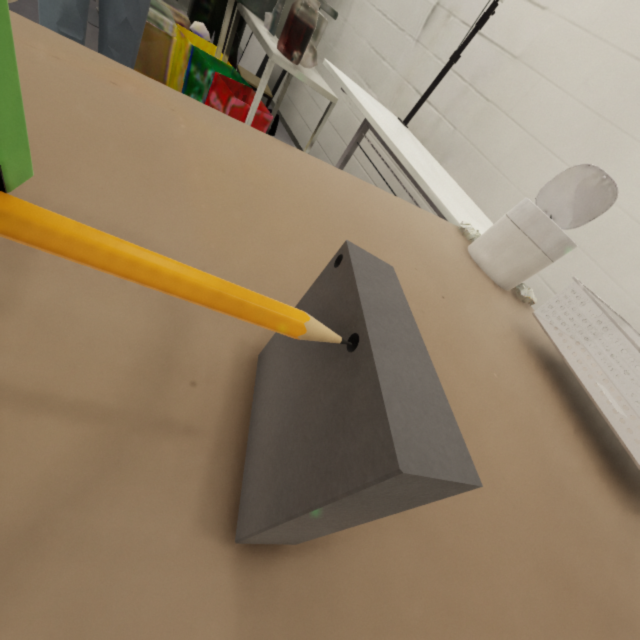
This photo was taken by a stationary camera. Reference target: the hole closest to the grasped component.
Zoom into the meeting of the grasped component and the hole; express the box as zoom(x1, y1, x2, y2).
zoom(240, 280, 400, 440)
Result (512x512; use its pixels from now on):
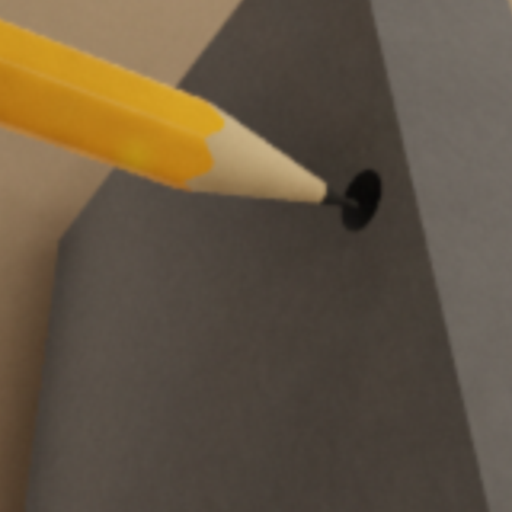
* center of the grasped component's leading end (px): (358,207)
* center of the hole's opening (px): (360,200)
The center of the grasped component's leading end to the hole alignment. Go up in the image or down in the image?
up
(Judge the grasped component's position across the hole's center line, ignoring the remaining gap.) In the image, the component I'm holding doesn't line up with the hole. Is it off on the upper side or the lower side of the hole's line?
lower
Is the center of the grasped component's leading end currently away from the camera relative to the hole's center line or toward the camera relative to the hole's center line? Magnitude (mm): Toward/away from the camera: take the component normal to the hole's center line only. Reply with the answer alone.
4.2 mm toward
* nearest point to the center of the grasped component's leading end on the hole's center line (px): (337,191)
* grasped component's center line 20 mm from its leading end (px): (146,128)
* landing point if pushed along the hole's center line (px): (382,216)
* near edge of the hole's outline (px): (377,207)
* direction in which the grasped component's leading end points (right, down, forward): [0.85, 0.34, 0.40]
